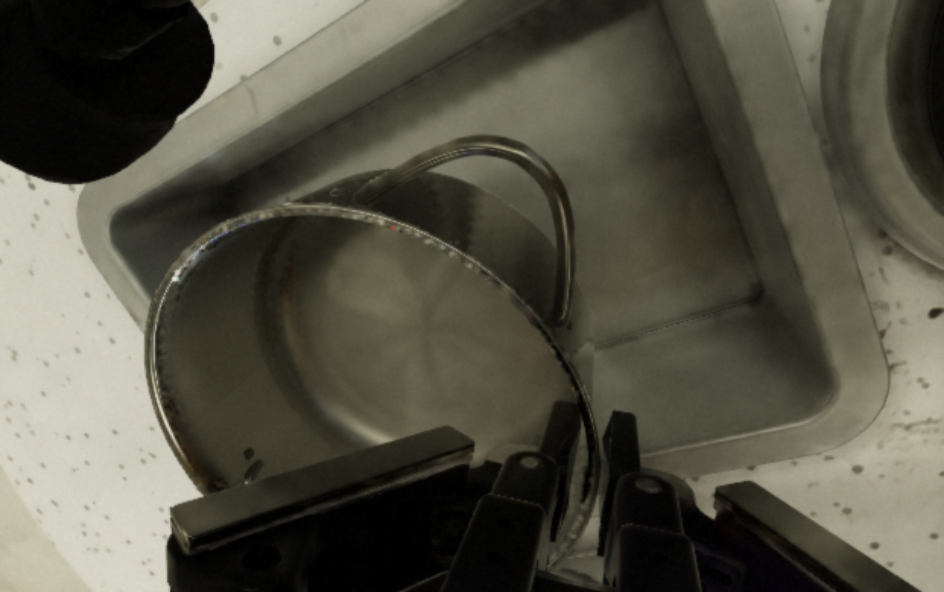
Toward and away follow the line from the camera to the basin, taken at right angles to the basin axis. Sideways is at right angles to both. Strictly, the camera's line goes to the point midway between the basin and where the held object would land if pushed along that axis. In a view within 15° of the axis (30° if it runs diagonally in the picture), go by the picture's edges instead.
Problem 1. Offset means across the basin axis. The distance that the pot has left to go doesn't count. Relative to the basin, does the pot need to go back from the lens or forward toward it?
Forward toward the lens, 4.9 mm.
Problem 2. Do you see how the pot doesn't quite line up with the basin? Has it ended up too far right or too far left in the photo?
It's ended up too far right.
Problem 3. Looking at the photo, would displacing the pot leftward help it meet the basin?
Yes
